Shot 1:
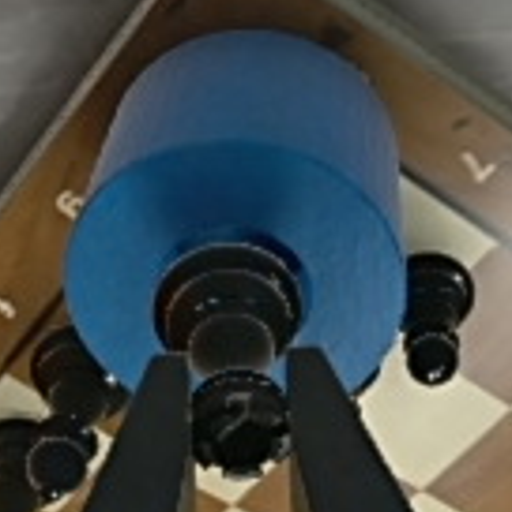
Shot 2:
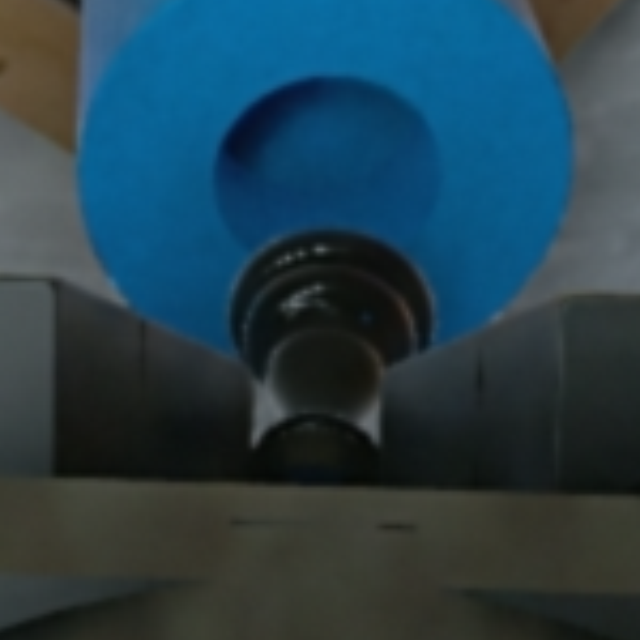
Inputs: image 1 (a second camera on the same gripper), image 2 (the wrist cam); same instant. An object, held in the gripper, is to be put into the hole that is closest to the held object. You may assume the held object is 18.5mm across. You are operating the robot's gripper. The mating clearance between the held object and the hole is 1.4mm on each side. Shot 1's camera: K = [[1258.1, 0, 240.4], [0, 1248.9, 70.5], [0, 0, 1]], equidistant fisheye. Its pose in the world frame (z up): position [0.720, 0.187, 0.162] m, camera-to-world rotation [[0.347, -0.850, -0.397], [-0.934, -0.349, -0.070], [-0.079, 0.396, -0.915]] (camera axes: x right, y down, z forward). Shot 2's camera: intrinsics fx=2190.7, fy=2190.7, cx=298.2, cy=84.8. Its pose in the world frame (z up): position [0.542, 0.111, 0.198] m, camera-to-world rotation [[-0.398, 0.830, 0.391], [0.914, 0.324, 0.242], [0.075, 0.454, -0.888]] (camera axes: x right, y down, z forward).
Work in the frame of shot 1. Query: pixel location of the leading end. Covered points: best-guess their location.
(226, 304)
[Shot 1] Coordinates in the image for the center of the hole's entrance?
(232, 294)
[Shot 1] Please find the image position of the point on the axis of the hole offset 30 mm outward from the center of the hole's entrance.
(210, 436)
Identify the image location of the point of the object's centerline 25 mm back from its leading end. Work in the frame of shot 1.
(239, 424)
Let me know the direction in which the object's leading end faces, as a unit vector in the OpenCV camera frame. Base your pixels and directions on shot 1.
[-0.06, -0.35, 0.93]
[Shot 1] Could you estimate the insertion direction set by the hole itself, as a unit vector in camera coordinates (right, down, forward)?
[0.08, -0.40, 0.92]
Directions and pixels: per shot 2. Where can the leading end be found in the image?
(332, 308)
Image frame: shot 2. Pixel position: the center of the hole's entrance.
(328, 178)
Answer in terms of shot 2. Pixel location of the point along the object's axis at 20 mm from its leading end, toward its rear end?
(318, 449)
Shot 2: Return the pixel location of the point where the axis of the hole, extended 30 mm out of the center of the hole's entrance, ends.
(360, 360)
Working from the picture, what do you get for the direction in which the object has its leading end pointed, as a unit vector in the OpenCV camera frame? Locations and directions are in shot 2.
[0.07, -0.49, 0.87]
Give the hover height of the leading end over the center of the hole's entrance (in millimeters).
12 mm
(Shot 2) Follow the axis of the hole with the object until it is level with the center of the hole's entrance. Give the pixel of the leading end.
(321, 238)
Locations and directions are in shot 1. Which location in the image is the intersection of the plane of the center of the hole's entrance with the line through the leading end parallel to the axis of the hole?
(234, 253)
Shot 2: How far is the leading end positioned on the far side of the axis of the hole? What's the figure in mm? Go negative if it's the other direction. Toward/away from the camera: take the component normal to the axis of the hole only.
+6
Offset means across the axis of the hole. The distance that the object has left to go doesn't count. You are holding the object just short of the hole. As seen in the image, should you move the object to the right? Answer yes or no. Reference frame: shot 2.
Yes
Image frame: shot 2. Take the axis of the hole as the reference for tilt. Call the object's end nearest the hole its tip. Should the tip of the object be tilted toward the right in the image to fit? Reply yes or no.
no
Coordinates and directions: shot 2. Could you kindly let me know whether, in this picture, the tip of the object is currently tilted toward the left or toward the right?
The tip is tilted toward the right.
